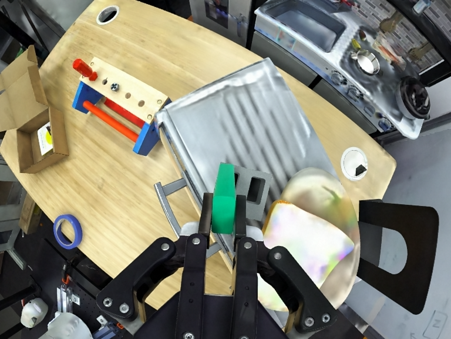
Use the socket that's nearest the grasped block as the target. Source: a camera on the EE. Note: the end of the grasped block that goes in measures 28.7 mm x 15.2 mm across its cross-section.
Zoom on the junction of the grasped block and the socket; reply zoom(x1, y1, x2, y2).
zoom(160, 110, 280, 230)
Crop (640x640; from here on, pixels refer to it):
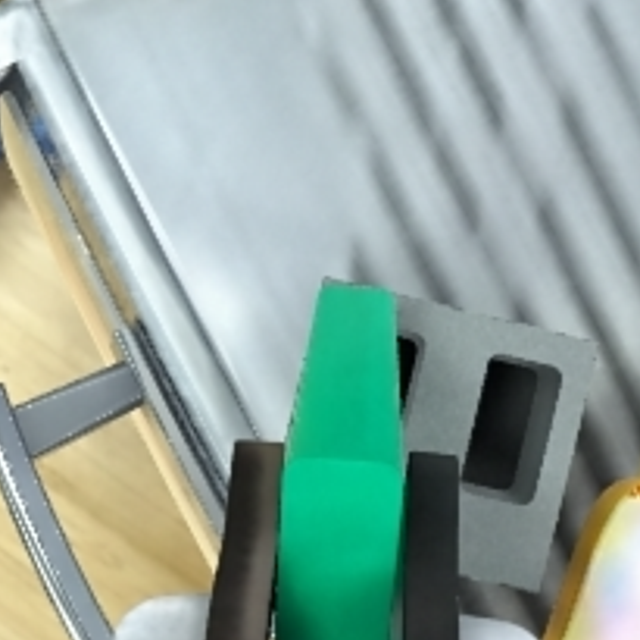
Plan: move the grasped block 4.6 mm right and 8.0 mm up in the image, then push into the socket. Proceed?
Not yet. That move goes the wrong way. Tilt the grasped block's tail end 18 degrees up in the image, pivoting on its leading end. Turn it 9 degrees clockwise, as seen from its tail end. Shift the grasped block 4.6 mm right and 8.0 mm down in the image. Then slide it straight in.
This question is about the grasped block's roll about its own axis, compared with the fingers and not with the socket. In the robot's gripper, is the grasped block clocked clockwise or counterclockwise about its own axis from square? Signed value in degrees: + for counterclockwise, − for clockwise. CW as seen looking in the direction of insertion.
1
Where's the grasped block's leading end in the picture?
(351, 357)
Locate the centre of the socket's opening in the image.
(374, 397)
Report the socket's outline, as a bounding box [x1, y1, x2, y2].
[319, 317, 428, 476]
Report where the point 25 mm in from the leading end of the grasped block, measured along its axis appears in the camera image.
(348, 398)
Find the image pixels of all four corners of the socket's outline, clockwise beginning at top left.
(353, 317), (428, 336), (395, 476), (319, 458)
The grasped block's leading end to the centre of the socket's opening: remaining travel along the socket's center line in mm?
Can't tell exactly from nearly end-on: probably 0 to 20 mm. A side view would settle it.
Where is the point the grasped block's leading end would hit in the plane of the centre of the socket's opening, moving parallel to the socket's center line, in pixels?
(351, 358)
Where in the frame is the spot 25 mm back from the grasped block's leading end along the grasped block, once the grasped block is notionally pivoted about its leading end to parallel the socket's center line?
(351, 354)
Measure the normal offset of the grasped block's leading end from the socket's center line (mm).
9.2
